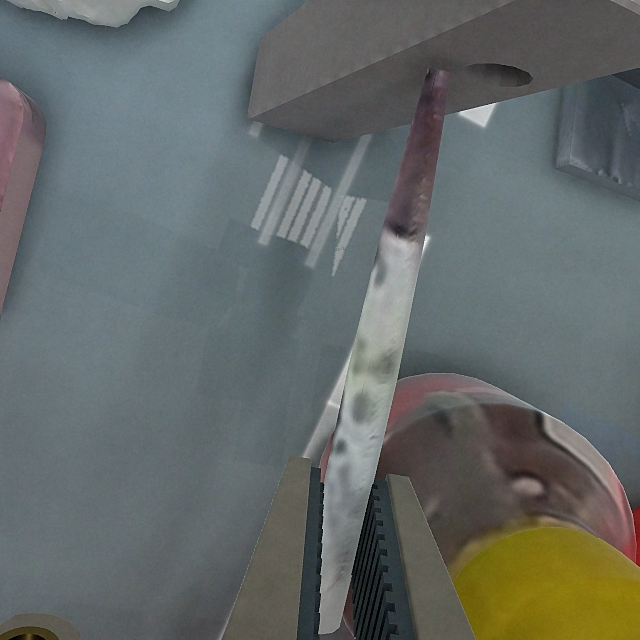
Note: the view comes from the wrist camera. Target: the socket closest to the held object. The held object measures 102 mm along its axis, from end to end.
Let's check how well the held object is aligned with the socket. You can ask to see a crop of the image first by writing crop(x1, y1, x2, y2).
crop(270, 0, 610, 340)
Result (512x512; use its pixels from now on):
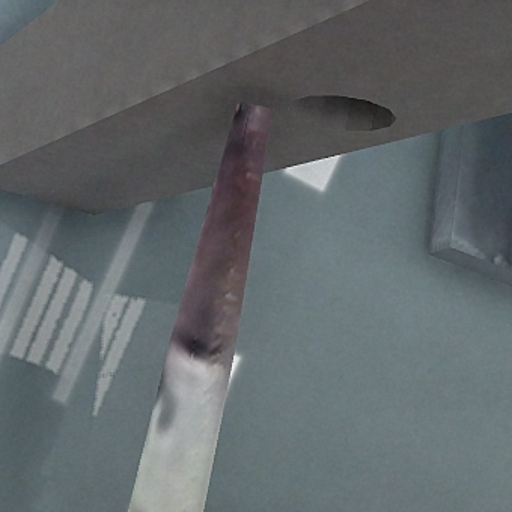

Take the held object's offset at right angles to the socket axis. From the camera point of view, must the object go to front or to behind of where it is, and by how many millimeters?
To behind, 2.6 mm

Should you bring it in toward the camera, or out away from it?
Out away from it

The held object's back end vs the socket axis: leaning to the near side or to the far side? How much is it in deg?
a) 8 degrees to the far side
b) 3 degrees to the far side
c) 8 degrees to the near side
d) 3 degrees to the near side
a

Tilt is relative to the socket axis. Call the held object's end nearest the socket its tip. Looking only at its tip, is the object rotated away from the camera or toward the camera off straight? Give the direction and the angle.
Toward the camera, 8°

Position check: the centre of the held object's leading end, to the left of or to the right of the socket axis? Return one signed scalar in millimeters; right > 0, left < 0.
-9.0

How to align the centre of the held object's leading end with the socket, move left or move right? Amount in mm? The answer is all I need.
right, 9.0 mm

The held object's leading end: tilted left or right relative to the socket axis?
right

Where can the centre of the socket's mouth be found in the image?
x=341, y=113

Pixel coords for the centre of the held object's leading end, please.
x=254, y=107

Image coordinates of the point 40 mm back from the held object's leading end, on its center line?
x=173, y=472

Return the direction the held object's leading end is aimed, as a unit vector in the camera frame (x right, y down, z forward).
[0.19, -0.96, -0.22]

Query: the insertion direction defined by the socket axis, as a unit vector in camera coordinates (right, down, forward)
[0.18, -0.98, -0.07]

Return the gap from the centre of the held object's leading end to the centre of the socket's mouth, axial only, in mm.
1.3 mm

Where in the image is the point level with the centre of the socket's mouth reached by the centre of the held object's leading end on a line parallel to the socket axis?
x=257, y=94

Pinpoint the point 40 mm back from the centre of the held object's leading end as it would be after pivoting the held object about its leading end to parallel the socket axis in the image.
x=183, y=481

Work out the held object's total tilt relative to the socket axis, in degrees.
9 degrees
